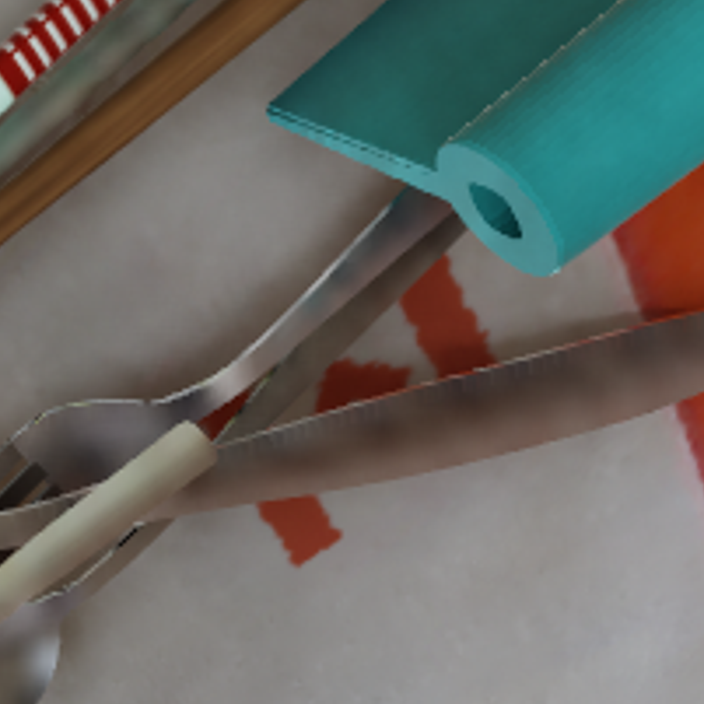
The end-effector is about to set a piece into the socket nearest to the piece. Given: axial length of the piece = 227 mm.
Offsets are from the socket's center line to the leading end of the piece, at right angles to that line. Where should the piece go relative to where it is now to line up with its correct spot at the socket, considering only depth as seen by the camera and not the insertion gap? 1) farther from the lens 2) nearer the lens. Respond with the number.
1
